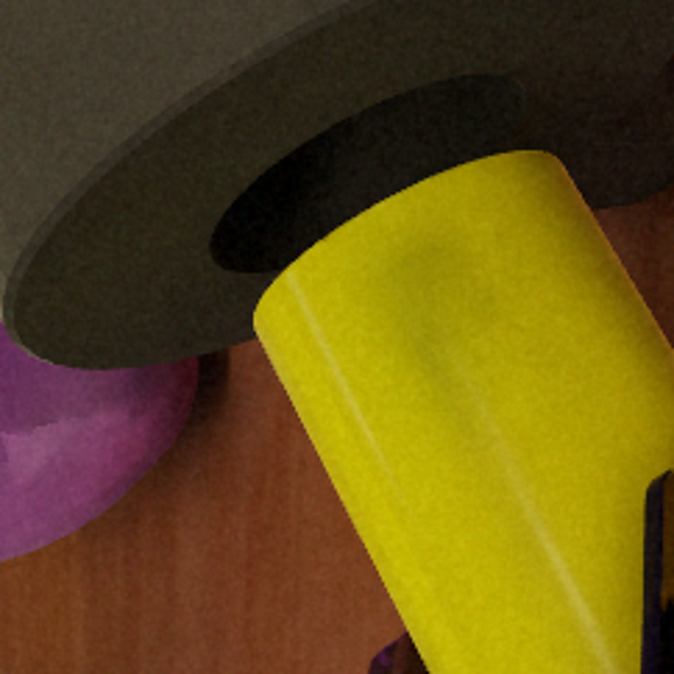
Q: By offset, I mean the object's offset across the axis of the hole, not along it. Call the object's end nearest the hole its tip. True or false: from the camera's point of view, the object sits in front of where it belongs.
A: True

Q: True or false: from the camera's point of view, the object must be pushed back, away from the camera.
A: True
